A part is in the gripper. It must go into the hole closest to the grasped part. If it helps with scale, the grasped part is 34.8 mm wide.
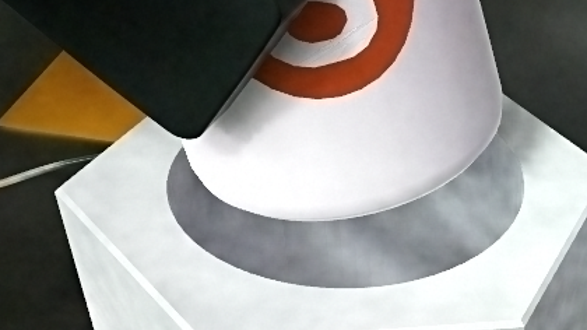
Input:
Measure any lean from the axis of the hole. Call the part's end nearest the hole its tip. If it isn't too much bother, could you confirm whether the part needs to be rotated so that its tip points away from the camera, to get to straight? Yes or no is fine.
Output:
Yes

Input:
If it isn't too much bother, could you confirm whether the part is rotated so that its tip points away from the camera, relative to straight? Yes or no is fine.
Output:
No

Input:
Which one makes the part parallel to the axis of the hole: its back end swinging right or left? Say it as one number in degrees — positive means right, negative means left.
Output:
11

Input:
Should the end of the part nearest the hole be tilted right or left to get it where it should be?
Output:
left

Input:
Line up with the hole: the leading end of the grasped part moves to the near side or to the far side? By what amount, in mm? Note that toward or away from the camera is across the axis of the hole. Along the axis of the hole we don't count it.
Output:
near side, 0.6 mm

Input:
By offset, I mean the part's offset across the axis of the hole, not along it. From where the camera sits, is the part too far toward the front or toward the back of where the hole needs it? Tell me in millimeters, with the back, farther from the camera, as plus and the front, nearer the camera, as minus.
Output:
+0.6 mm

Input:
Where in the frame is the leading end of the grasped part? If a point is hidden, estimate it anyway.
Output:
(355, 142)

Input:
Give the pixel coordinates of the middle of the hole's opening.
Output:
(352, 177)

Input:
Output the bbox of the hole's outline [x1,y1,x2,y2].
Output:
[166, 87, 524, 287]

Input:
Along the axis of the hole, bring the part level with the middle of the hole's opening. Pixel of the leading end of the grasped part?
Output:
(357, 173)

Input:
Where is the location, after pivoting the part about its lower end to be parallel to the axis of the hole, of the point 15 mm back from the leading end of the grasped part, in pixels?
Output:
(348, 20)

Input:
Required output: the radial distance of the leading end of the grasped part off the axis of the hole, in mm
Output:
0.9 mm
